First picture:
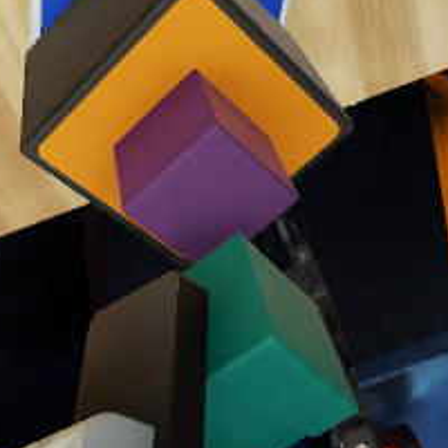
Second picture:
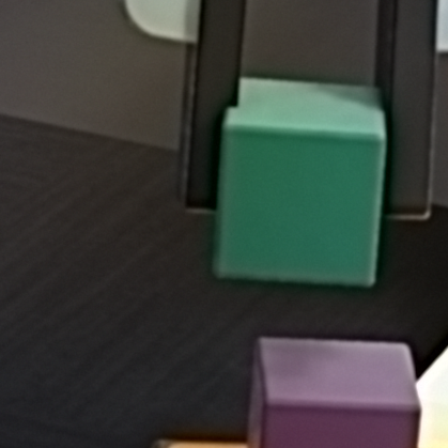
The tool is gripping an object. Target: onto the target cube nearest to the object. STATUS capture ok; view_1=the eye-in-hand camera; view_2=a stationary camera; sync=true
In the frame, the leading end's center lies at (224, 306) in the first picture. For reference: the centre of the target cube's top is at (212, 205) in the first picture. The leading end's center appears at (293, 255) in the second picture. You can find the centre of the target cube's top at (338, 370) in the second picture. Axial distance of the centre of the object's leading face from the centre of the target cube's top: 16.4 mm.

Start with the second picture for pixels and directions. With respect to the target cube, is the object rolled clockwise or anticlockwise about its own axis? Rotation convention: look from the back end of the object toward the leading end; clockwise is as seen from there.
clockwise
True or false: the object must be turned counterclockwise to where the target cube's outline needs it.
True
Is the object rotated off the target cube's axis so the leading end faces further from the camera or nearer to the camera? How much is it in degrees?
nearer, 1°
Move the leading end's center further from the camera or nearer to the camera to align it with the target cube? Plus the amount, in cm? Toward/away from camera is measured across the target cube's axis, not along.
nearer, 0.7 cm
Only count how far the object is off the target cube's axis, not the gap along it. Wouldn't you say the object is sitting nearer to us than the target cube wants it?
No
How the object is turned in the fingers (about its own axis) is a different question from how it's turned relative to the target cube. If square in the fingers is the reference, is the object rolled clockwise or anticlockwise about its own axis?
clockwise
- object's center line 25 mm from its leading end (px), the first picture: (253, 417)
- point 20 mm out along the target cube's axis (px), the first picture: (233, 272)
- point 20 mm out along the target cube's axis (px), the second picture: (348, 255)
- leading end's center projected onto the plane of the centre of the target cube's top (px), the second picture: (285, 348)
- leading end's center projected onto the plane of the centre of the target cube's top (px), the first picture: (209, 251)
